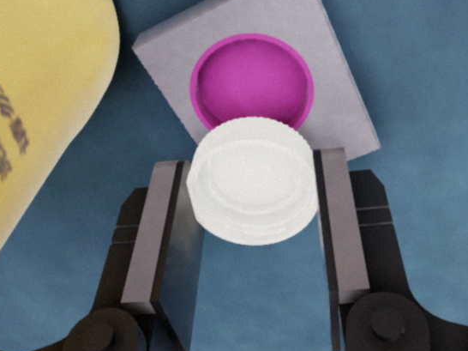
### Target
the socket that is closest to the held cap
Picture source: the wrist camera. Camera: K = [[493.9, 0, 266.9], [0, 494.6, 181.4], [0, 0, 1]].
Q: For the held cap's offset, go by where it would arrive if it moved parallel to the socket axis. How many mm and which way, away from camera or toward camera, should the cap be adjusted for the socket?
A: 7 mm toward the camera.
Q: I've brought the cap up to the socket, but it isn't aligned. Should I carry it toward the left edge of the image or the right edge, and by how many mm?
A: The left edge, 2 mm
